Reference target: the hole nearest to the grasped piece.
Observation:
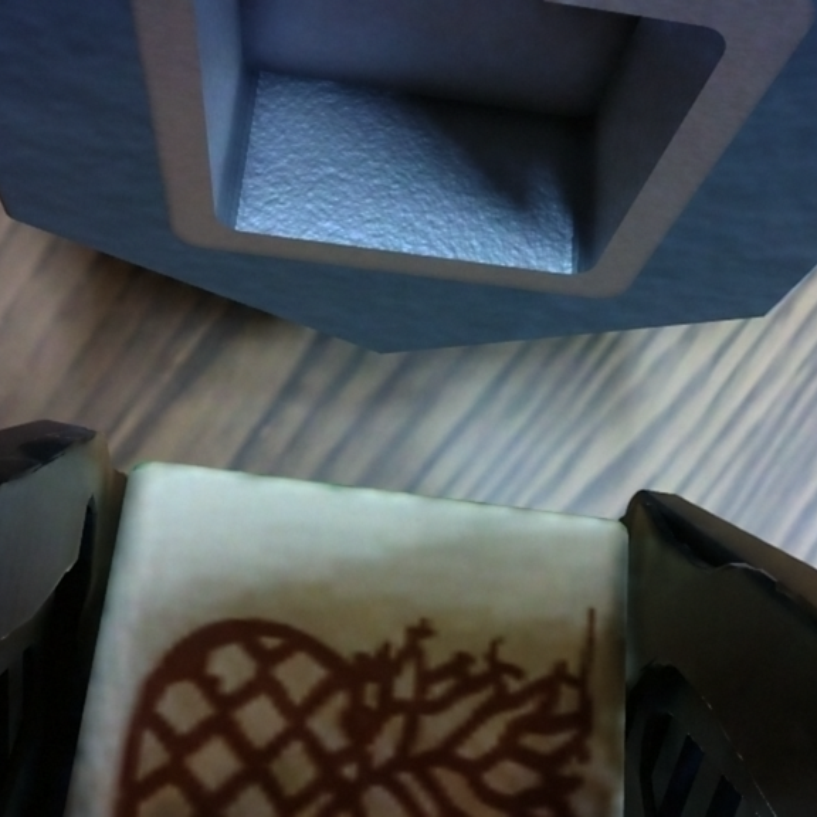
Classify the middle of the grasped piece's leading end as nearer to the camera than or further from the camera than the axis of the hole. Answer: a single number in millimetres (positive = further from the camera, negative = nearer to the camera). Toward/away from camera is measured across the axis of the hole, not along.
1.7

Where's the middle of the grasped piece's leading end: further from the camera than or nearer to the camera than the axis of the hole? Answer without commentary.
Further

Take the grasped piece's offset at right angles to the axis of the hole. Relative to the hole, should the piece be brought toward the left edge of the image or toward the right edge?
It should be brought toward the right edge.

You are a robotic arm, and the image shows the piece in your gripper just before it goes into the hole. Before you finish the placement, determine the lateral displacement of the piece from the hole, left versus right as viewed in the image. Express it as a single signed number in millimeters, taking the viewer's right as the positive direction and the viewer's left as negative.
-2.5 mm

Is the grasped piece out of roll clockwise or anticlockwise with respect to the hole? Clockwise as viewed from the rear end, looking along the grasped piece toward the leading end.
Clockwise

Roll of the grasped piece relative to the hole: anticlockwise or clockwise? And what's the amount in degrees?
Clockwise, 2°

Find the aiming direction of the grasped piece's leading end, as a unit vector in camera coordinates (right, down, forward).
[0.08, -0.93, 0.35]

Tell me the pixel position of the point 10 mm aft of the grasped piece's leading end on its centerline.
[347, 688]

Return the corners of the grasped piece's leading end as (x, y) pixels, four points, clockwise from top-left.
[127, 453], [637, 518], [517, 603], [162, 562]

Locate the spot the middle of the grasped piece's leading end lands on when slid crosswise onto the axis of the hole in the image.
[398, 541]

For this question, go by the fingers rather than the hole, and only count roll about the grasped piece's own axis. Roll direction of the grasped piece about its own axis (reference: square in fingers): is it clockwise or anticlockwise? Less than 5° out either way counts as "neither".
neither

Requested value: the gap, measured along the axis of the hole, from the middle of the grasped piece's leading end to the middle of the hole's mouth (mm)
32.3 mm

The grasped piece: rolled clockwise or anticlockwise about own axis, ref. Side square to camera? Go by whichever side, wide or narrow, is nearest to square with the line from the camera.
Clockwise

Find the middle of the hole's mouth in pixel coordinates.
[431, 146]
